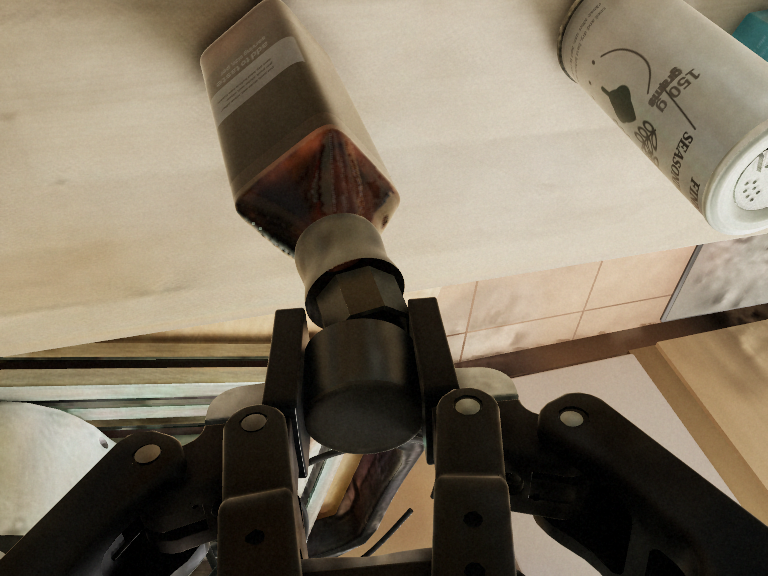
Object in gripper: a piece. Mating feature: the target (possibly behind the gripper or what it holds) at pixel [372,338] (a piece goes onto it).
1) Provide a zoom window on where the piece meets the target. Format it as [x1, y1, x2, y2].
[230, 280, 450, 500]
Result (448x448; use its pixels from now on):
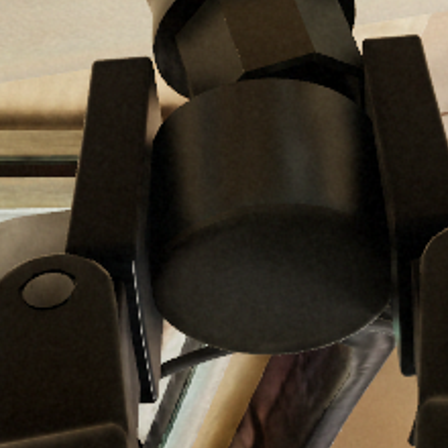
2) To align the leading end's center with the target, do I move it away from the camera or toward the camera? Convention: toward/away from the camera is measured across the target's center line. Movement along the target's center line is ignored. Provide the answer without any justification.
Away
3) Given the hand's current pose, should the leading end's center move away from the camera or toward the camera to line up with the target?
Away
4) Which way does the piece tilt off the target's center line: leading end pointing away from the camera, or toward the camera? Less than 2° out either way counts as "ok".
Away
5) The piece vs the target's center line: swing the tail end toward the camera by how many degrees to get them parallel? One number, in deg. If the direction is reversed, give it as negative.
-3
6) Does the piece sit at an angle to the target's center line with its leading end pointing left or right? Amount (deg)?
Right, 12°
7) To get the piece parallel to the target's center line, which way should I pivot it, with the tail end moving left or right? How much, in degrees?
Right, 12°
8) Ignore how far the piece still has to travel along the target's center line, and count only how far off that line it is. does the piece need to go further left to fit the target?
no
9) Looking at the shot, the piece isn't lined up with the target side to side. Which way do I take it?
Right
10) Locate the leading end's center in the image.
(266, 156)
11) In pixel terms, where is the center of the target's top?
(289, 118)
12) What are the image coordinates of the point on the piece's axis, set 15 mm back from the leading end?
(272, 264)
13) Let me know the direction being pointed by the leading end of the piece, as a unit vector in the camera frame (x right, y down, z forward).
[-0.07, -0.70, 0.71]
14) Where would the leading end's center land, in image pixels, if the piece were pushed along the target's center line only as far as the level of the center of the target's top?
(252, 116)
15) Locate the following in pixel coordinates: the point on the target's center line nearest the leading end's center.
(304, 158)
